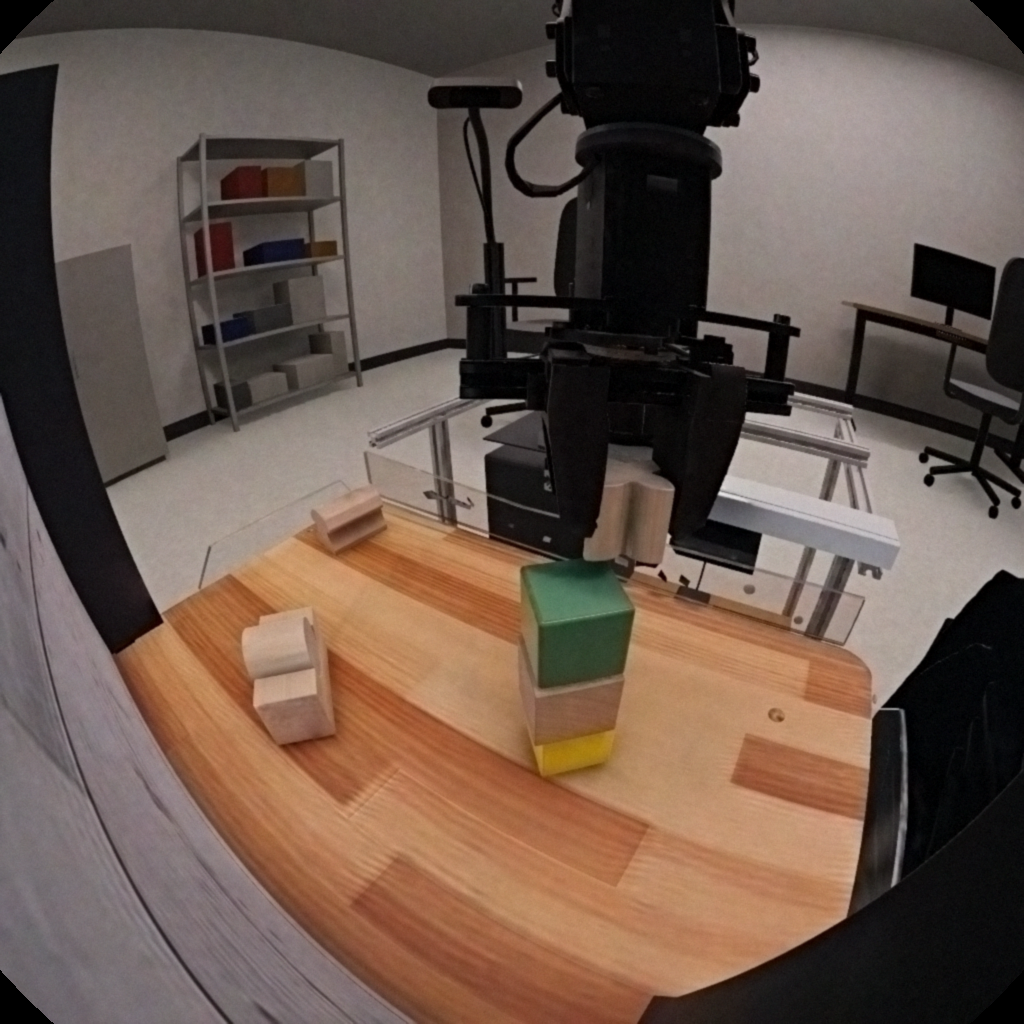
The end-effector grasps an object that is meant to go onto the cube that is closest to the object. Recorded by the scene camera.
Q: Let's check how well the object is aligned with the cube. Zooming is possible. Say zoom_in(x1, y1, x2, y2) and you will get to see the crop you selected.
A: zoom_in(420, 420, 730, 730)
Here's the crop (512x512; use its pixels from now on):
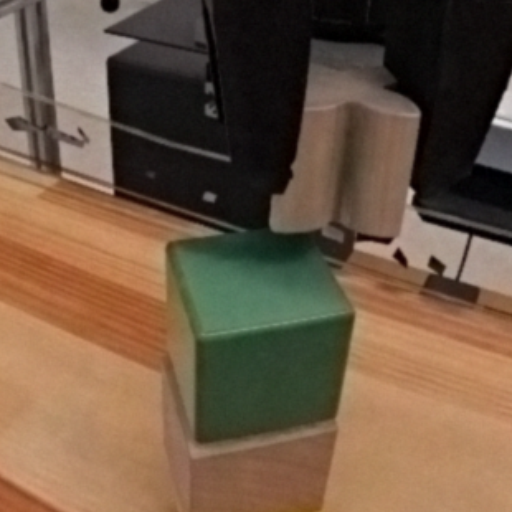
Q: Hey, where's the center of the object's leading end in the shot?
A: [331, 203]
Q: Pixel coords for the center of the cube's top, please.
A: [256, 273]
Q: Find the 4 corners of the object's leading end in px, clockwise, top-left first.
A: [266, 171], [384, 177], [404, 239], [269, 233]
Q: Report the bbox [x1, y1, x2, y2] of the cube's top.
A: [163, 220, 359, 338]
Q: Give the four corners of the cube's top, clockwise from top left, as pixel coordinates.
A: [163, 239], [304, 220], [359, 311], [196, 338]
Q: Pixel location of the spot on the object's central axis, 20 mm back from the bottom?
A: [343, 107]
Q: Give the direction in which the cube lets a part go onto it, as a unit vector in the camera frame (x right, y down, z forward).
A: [0.03, 0.88, 0.48]
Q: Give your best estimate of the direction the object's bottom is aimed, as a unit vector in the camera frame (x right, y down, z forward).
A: [0.00, 0.90, 0.44]
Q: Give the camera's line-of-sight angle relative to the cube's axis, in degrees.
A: 52°
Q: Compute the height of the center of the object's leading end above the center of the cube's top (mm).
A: 6.6 mm
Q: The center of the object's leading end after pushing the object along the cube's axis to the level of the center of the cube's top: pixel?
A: [328, 232]
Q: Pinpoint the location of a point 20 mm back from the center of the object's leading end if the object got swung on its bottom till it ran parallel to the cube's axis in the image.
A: [340, 109]
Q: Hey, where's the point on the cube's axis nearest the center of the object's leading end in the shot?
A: [258, 244]
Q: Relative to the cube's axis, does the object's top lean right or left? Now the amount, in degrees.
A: Right, 1°
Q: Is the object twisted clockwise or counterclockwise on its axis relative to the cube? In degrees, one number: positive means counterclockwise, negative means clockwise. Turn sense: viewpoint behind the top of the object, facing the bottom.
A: -16
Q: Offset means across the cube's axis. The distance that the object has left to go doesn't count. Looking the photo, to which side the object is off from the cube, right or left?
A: Right
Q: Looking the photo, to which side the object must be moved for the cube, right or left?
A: Left
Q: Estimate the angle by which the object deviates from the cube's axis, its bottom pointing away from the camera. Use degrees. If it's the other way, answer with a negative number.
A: -3
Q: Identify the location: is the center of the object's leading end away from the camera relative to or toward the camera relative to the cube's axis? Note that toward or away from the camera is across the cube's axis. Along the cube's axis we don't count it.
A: Away
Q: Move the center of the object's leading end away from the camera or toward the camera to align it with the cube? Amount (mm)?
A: Toward, 15.3 mm
